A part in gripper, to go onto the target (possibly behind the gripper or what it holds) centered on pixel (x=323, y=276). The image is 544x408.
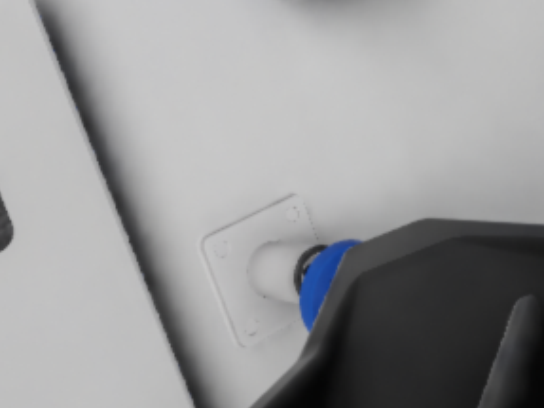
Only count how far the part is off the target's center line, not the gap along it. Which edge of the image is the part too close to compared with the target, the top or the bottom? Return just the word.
bottom

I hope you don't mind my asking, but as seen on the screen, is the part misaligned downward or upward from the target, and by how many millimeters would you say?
Downward, 1.8 mm

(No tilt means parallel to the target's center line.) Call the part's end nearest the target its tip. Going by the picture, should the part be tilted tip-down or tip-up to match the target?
tip-down

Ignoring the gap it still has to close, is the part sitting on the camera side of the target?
No

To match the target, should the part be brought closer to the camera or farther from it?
Closer

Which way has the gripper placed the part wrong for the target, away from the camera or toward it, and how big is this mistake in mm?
Away from the camera, 1.4 mm.
